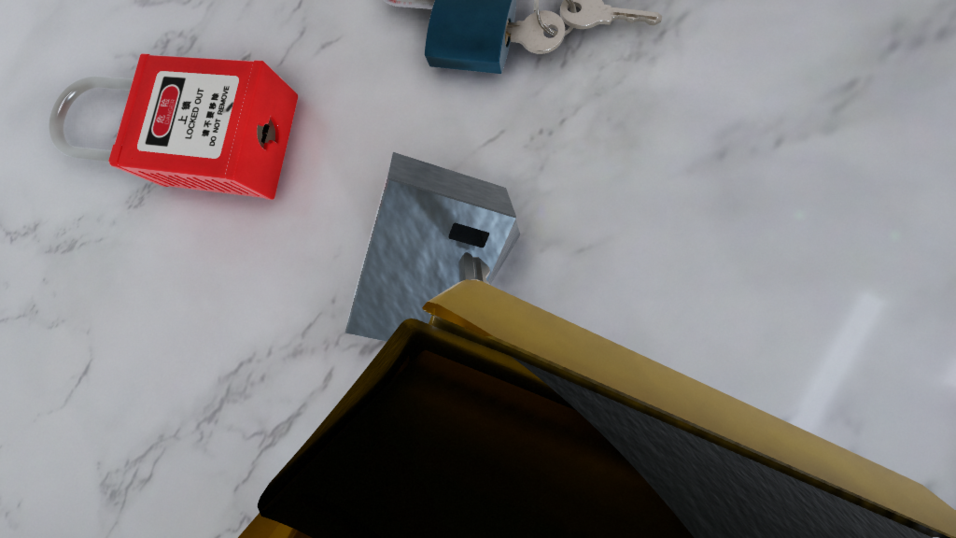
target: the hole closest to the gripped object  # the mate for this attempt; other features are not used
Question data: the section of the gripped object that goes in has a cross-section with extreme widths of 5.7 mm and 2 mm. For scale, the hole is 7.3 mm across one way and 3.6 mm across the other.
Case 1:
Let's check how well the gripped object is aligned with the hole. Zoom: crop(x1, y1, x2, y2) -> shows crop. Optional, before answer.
crop(410, 200, 510, 300)
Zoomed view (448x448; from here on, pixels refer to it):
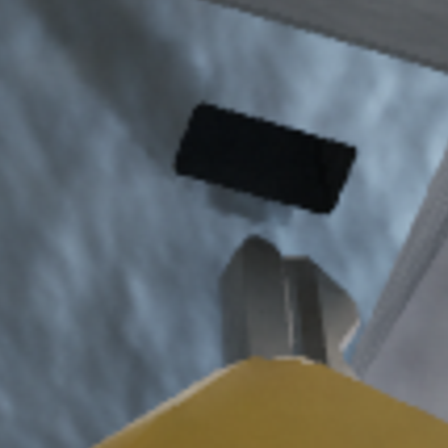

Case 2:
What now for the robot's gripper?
Turn the gripped object 7° counterclockwise, as seen from its rear end. Move the gripped object 3.6 mm toward the camera. Then push it straight in.
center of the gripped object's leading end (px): (277, 257)
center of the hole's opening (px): (265, 160)
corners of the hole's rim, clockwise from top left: (196, 100), (360, 147), (331, 217), (169, 172)
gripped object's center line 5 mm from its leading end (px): (285, 322)
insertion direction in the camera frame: [-0.09, -0.54, 0.84]
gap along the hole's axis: 2.0 mm
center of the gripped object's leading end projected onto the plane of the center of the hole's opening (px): (273, 233)
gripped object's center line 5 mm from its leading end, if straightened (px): (286, 322)
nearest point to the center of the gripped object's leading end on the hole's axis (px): (268, 183)
